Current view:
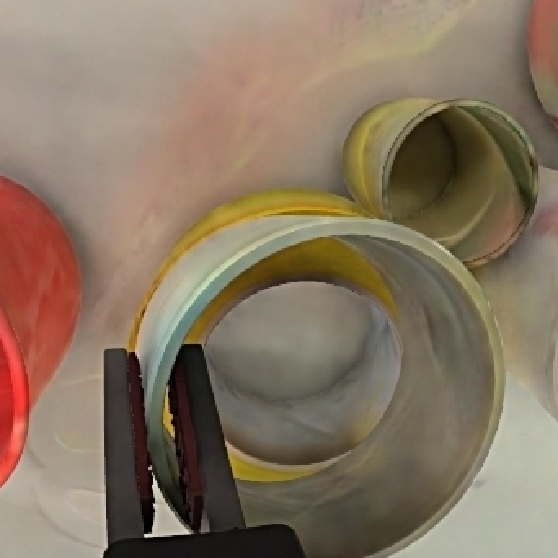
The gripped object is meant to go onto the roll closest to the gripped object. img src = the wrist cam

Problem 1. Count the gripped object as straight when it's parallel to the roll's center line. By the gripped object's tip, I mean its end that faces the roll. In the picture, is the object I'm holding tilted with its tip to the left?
Yes

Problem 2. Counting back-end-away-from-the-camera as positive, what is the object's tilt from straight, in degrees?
-8 degrees

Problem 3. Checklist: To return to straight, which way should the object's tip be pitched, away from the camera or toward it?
The tip should be pitched 8° toward the camera.

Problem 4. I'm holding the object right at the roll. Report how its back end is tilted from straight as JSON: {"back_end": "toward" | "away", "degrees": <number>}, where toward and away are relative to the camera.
{"back_end": "toward", "degrees": 8}

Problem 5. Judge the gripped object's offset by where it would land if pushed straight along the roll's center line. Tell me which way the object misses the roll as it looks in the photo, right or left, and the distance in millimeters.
Left, 5.1 millimeters

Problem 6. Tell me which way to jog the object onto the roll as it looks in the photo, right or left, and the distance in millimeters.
Right, 5.1 millimeters

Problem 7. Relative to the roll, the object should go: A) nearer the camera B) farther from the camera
B

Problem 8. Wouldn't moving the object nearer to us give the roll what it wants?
No
